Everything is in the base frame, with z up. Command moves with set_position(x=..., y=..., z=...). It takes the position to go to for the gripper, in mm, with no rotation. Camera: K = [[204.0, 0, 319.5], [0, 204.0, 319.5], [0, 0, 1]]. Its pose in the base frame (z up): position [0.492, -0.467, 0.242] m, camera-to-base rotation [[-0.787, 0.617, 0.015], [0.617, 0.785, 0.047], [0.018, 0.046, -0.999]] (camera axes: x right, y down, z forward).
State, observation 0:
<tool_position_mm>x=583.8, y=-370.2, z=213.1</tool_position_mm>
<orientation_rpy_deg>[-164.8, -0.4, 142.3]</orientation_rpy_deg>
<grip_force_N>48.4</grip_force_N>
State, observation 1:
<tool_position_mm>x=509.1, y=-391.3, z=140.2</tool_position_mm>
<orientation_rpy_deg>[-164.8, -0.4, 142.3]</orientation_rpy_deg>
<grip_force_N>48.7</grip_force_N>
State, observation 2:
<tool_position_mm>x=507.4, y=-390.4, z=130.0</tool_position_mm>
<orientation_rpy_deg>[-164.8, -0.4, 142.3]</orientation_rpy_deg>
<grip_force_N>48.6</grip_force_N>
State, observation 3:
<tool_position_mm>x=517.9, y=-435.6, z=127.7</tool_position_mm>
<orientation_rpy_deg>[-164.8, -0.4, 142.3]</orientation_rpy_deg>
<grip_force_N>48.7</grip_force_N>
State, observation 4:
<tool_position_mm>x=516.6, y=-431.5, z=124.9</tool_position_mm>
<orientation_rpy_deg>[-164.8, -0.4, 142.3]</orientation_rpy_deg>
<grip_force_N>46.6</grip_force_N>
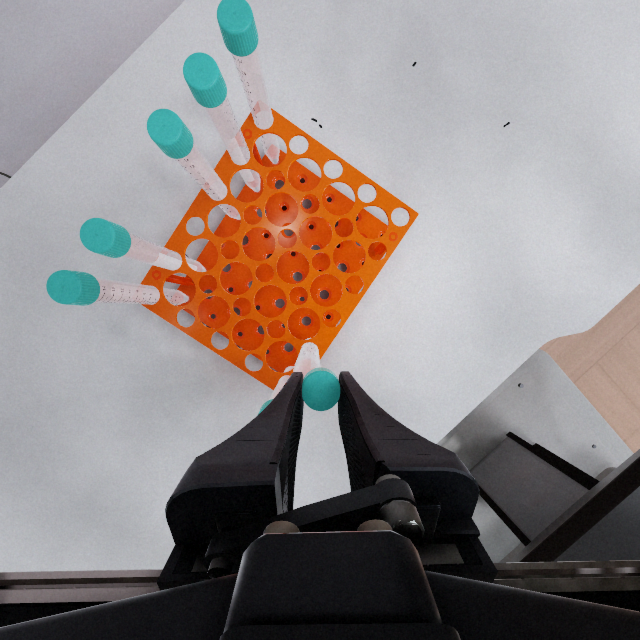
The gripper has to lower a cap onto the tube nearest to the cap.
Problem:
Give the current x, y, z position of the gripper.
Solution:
x=516.6, y=-431.5, z=124.9
